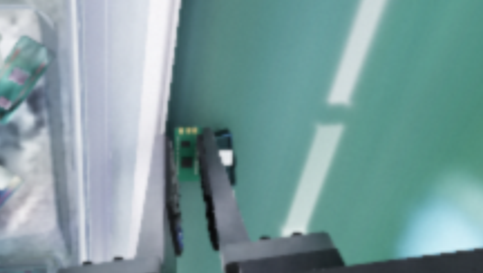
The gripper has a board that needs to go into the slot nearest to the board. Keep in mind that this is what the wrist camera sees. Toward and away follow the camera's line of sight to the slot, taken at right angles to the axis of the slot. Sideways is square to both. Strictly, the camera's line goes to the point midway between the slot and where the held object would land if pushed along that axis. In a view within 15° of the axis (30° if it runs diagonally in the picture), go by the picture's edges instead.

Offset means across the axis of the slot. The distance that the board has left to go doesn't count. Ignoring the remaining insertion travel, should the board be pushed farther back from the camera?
Yes.
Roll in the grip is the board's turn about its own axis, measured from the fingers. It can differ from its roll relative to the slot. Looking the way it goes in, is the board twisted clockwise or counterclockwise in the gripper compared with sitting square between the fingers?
It's twisted clockwise in the gripper.
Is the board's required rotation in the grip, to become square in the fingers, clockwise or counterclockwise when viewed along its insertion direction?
Counterclockwise
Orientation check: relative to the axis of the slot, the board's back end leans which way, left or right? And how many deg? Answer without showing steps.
Left, 13°
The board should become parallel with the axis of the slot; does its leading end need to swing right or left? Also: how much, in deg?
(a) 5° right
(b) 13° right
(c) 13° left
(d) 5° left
c
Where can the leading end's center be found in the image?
[187, 154]
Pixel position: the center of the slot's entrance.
[219, 165]
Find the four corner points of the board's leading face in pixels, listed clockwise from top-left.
[174, 126], [202, 126], [199, 179], [173, 179]
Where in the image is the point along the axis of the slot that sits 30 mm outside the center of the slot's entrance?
[245, 210]
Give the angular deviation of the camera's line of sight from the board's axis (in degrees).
41°
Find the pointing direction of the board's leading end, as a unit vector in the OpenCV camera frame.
[-0.05, -0.58, 0.81]
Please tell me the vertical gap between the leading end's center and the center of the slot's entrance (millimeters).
9 mm
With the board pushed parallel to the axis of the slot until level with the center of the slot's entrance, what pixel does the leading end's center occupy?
[180, 141]
